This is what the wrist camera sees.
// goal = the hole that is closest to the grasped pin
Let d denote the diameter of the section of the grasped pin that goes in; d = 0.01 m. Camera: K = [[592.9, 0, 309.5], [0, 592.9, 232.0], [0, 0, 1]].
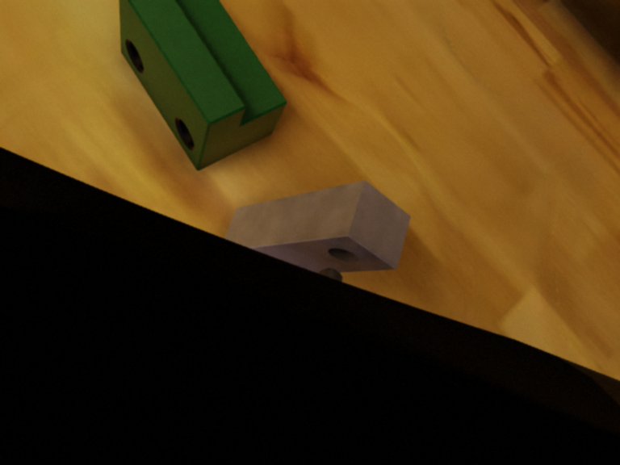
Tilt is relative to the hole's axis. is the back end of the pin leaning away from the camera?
no
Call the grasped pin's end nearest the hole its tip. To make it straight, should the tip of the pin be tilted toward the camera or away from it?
The tip should be tilted 15.2° toward the camera.
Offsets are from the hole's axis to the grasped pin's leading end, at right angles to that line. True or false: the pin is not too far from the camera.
False
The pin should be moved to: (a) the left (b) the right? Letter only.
b
